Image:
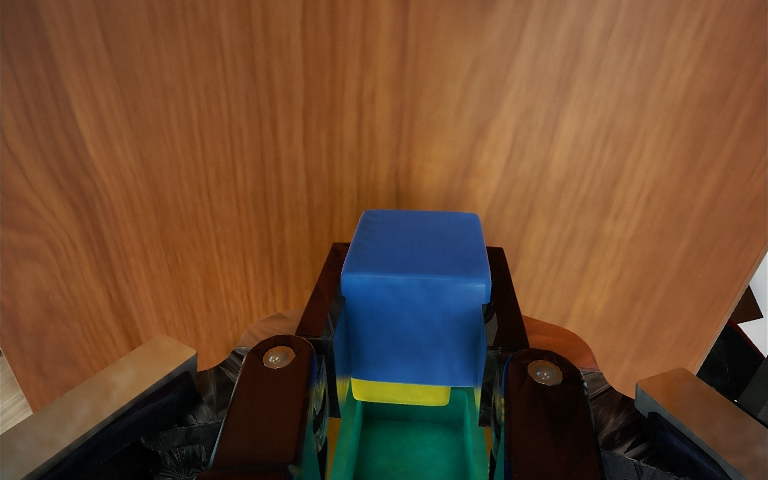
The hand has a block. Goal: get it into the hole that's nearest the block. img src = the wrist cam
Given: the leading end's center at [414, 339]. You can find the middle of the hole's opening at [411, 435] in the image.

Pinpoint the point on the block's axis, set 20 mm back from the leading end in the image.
[415, 276]
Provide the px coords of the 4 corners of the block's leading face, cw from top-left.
[366, 299], [469, 305], [477, 392], [346, 382]
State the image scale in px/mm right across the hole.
3.4
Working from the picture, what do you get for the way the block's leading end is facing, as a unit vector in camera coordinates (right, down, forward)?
[0.02, 0.87, 0.50]
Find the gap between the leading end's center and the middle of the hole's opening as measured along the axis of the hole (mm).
33.6
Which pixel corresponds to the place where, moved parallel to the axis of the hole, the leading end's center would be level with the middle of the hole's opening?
[412, 426]
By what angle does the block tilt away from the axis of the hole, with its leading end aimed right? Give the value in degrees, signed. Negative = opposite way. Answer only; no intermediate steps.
0
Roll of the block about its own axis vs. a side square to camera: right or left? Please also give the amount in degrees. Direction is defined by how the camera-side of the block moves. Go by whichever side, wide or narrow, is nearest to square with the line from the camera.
2° left
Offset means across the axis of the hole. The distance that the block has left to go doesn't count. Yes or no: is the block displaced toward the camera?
No
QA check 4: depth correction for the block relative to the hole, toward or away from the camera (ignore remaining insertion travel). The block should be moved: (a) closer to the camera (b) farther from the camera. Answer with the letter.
a
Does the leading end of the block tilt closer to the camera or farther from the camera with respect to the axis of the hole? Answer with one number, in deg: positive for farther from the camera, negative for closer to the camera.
1
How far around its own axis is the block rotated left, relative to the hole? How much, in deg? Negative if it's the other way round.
1
